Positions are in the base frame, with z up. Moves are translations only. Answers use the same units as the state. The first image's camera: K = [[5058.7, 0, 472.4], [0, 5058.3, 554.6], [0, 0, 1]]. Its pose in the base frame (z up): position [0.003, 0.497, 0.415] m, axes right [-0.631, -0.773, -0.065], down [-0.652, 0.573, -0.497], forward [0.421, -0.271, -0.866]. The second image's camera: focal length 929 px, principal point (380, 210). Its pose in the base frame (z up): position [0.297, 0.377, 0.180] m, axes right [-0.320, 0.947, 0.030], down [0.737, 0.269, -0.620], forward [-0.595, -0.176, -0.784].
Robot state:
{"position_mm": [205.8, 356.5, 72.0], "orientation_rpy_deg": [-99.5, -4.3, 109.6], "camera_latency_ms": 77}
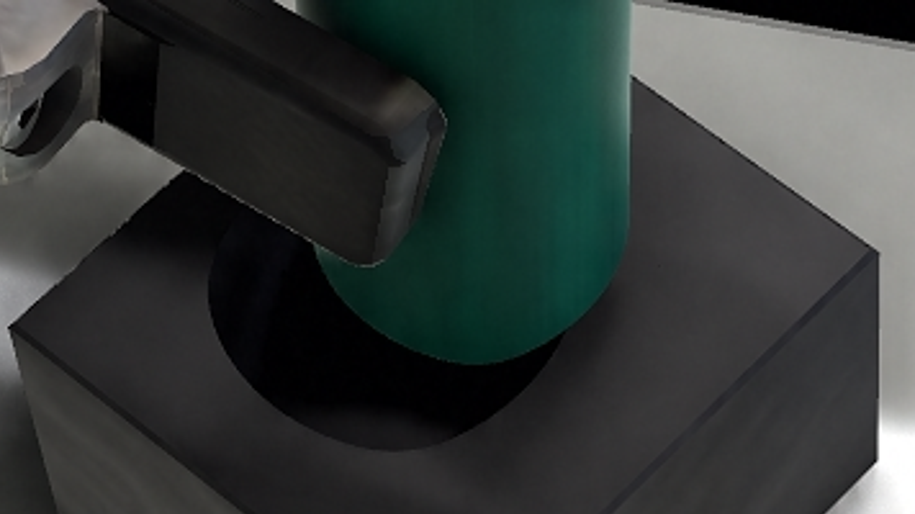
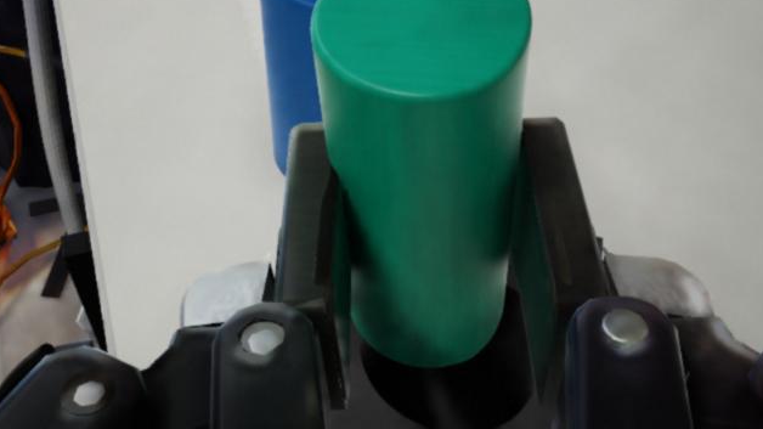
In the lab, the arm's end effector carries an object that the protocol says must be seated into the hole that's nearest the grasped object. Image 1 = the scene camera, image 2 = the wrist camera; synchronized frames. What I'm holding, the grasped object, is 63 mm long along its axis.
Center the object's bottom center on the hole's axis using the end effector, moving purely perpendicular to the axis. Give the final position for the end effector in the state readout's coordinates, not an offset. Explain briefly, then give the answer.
Now at [205.8, 356.5, 72.0]
Move by [3.7, 6.3, 0.0]
x: 205.8 + 3.7 = 209.5
y: 356.5 + 6.3 = 362.8
z: 72.0 + 0.0 = 72.0
Answer: [209.5, 362.8, 72.0]
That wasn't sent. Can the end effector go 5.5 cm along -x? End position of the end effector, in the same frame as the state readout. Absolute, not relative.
[150.8, 356.5, 72.0]
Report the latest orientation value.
[-99.5, -4.3, 109.6]
